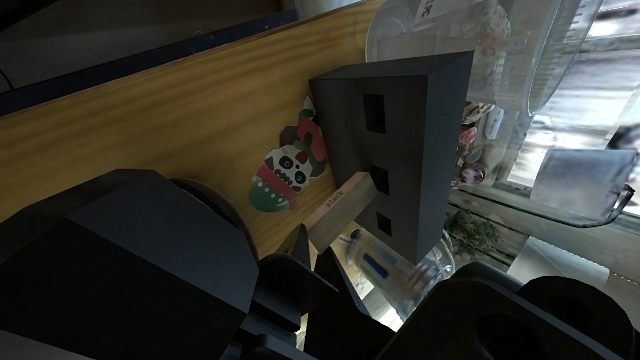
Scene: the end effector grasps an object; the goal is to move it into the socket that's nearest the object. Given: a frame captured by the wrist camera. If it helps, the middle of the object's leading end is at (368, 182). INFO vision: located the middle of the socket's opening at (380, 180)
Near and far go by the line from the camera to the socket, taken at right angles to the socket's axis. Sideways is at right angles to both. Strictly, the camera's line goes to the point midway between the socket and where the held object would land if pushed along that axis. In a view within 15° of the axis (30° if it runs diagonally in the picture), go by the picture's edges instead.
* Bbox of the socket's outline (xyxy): [370, 163, 389, 196]
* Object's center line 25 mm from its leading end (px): (350, 199)
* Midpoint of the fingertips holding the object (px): (310, 238)
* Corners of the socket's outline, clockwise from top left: (370, 163), (387, 170), (389, 196), (373, 188)
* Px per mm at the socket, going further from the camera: 0.7
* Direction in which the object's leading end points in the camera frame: [0.70, -0.59, 0.40]
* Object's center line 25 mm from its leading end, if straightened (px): (347, 197)
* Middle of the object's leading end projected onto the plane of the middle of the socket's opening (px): (373, 178)
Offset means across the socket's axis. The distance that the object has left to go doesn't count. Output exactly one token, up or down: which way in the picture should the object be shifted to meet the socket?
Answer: down
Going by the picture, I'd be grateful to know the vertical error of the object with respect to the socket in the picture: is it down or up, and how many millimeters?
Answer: Up, 4.7 mm
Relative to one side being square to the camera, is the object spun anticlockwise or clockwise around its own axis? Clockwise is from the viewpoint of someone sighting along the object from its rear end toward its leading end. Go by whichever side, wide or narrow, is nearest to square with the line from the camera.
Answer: Clockwise
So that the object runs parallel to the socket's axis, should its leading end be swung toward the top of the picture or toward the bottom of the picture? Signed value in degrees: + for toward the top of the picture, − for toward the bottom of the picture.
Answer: -7
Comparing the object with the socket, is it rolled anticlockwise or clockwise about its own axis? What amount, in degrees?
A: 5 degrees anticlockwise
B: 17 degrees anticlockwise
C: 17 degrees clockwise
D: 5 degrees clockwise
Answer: B
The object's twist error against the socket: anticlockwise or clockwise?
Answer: The twist error is anticlockwise.
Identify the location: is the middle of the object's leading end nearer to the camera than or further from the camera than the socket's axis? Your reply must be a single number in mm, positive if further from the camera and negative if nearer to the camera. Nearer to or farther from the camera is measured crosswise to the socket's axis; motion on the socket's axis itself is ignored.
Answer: 6.8
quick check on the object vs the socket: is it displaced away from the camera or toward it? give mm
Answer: away from the camera, 6.8 mm
